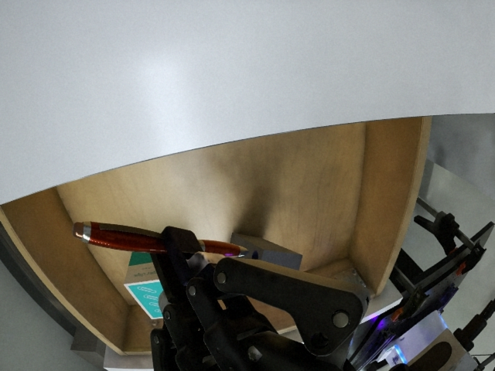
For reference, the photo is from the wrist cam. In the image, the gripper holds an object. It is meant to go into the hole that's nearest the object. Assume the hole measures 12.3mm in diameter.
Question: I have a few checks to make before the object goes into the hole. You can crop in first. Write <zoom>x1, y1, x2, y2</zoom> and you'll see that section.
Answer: <zoom>200, 200, 300, 300</zoom>
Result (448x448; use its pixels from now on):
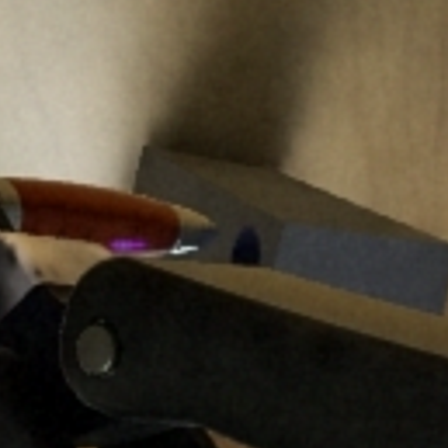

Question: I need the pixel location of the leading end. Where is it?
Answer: (210, 232)

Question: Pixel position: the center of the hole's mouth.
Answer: (244, 259)

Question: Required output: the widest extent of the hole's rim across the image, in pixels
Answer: 63 px

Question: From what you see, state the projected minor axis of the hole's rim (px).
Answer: 27 px

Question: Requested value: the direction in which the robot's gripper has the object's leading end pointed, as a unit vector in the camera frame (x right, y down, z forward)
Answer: [0.60, 0.25, 0.76]

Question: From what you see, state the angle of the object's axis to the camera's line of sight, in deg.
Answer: 37 degrees

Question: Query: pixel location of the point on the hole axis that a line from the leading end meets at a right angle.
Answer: (202, 253)

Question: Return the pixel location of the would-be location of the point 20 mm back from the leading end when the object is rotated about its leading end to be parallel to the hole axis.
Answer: (109, 215)

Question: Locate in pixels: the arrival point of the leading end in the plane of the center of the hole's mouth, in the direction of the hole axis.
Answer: (253, 238)

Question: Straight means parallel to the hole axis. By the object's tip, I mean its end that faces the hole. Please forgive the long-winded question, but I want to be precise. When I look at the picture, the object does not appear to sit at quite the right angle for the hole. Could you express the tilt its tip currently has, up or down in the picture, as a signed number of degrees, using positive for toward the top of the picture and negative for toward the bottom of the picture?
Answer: +4°

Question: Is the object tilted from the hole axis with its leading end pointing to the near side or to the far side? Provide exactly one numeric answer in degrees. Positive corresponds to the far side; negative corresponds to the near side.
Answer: 30

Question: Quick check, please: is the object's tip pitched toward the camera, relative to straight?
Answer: No

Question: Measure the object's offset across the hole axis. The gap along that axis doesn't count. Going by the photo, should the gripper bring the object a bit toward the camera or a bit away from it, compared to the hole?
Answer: A bit away from the camera, 2.3 mm.

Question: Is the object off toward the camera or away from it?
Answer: toward

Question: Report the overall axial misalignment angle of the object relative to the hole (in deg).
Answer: 30 degrees
